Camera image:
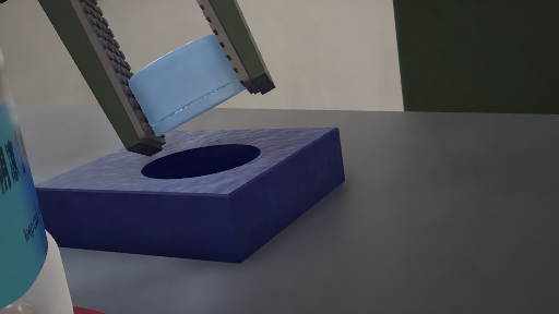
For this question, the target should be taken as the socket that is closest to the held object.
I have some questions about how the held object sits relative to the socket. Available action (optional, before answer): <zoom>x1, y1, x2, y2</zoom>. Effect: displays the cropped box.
<zoom>110, 0, 350, 240</zoom>
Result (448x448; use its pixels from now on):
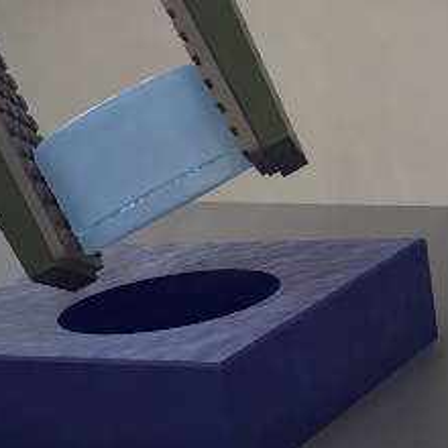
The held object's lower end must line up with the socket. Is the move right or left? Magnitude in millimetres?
Left, 3 mm
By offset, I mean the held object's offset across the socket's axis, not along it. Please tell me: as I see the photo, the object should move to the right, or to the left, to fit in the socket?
To the left
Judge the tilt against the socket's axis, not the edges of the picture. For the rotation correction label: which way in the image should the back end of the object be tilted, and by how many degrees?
Right, 19°
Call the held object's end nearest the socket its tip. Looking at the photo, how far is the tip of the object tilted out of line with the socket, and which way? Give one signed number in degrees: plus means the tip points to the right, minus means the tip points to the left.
19°
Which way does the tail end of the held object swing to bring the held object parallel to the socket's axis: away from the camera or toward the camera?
Toward
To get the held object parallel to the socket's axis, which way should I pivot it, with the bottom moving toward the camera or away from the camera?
Away
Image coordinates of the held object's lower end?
(172, 209)
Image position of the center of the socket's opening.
(169, 299)
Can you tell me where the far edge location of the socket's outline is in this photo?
(165, 275)
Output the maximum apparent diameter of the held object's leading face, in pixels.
194 px
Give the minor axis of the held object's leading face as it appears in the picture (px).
5 px
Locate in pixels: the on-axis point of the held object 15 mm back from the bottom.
(127, 128)
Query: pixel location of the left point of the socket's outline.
(57, 319)
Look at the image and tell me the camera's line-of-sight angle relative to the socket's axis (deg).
76°
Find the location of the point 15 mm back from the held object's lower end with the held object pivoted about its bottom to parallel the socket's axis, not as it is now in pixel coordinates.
(156, 118)
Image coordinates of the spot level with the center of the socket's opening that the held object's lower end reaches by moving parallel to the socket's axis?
(187, 296)
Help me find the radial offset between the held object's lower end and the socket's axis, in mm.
3 mm
